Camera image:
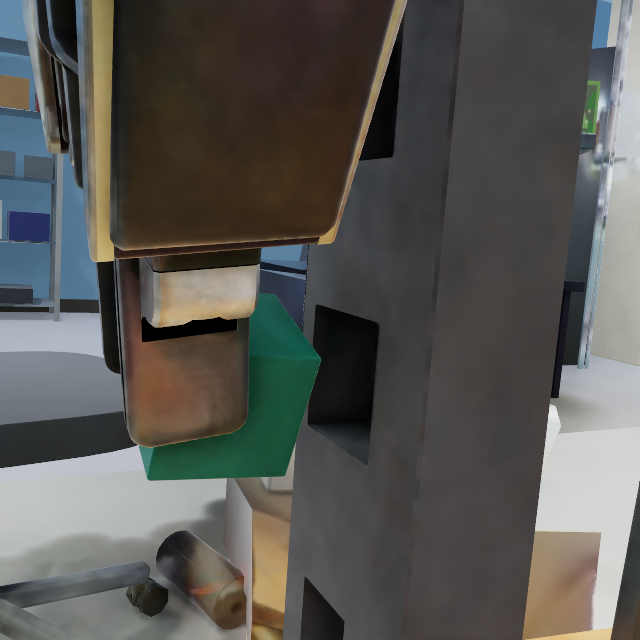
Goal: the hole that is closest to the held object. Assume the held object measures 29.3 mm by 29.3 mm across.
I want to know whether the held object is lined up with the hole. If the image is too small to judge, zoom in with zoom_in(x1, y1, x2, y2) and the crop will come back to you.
zoom_in(160, 250, 430, 520)
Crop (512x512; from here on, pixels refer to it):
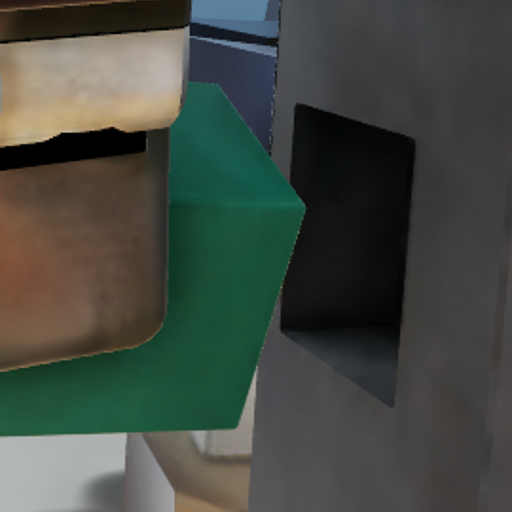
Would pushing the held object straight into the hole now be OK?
No. Swing the held object's rear end 4° down in the image, pivoting on its leading end. Twist it 19° counterclockwise, as seen from its rear end. Then guide it straight in.
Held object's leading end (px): [228, 250]
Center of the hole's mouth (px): [340, 244]
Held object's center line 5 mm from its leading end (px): [188, 248]
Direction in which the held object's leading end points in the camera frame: [0.89, 0.07, 0.45]
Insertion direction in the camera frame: [0.90, 0.00, 0.44]
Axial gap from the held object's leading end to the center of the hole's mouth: 15 mm
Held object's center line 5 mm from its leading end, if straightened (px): [188, 251]
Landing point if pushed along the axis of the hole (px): [341, 245]
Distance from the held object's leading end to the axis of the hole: 0 mm
